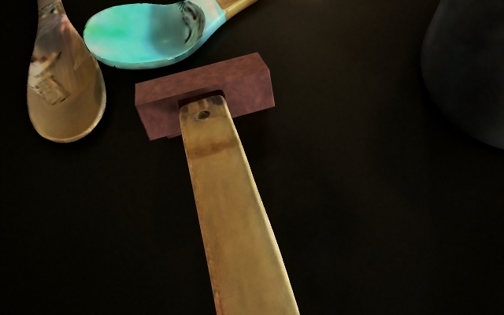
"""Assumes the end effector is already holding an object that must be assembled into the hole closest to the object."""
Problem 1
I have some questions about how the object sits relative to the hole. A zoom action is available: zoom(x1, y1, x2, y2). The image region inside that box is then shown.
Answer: zoom(100, 40, 280, 220)
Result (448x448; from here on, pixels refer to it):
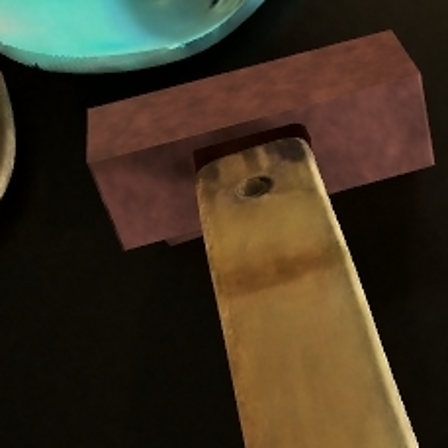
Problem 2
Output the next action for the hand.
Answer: Turn the object 3° clockwise, as seen from its rear end. Then push it straight in.
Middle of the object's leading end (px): (252, 157)
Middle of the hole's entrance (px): (251, 153)
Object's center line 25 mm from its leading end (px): (268, 220)
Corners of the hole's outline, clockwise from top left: (184, 152), (306, 119), (314, 154), (196, 187)
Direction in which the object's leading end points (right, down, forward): [-0.22, -0.59, 0.78]
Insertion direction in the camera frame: [-0.23, -0.56, 0.79]
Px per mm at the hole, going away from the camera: 4.2
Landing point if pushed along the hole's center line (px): (250, 151)
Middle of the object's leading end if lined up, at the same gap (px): (252, 159)
